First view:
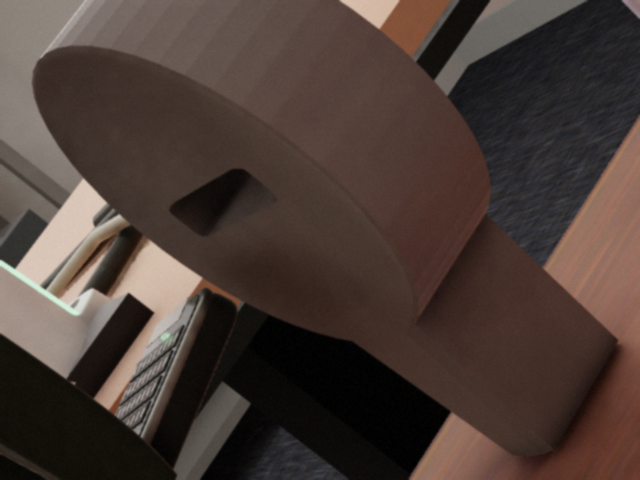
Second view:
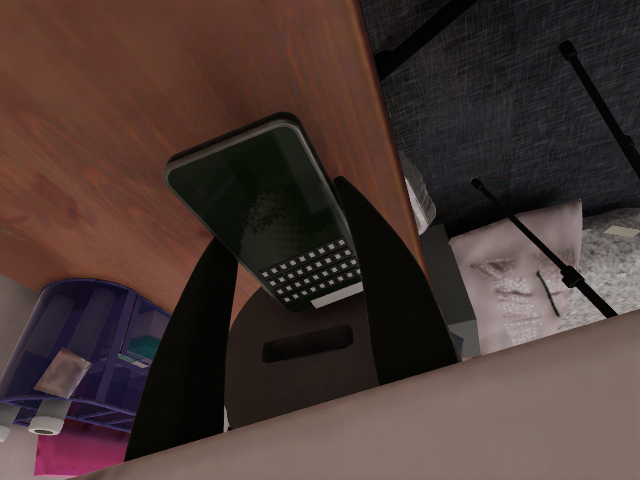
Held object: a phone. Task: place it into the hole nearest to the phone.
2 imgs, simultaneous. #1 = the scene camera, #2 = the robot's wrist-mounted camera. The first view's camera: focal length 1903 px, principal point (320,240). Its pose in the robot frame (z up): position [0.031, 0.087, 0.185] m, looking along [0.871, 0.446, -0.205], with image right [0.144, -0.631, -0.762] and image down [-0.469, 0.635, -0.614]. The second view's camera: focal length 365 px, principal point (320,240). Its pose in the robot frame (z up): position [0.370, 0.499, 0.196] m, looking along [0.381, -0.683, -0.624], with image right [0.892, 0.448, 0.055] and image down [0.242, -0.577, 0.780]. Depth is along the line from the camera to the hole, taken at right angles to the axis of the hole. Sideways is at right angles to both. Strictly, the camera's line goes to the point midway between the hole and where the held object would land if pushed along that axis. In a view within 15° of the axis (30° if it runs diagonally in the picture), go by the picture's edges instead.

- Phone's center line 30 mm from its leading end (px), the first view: (155,412)
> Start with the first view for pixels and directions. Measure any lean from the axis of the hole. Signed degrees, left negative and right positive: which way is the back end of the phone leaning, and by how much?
+11°
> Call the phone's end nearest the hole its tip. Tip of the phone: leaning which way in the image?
Left
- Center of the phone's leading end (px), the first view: (196,312)
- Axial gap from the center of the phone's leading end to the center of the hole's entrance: 18.5 mm
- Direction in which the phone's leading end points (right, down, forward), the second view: [0.46, 0.67, 0.58]
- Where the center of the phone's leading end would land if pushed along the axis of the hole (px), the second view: (345,308)
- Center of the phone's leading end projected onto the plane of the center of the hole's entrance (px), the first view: (233,259)
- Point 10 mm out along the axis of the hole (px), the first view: (198,233)
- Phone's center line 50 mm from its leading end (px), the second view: (288,233)
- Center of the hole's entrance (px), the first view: (220,203)
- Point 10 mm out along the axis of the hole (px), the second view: (298,337)
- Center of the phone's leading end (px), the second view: (335,294)
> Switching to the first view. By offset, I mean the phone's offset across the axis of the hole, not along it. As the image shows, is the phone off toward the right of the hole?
Yes
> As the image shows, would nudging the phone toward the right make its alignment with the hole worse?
Yes
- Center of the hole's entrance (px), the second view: (306,344)
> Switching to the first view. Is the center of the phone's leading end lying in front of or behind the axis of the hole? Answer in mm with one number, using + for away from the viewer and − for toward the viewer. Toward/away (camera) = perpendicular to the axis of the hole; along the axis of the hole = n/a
+28.9
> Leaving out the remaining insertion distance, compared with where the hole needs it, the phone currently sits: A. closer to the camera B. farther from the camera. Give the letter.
B
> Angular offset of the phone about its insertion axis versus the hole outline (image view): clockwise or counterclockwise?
counterclockwise
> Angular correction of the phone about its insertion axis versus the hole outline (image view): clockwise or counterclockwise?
clockwise
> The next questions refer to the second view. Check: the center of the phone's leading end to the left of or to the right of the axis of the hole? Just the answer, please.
Right
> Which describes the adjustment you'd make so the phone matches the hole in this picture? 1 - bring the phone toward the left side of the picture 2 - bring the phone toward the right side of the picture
1
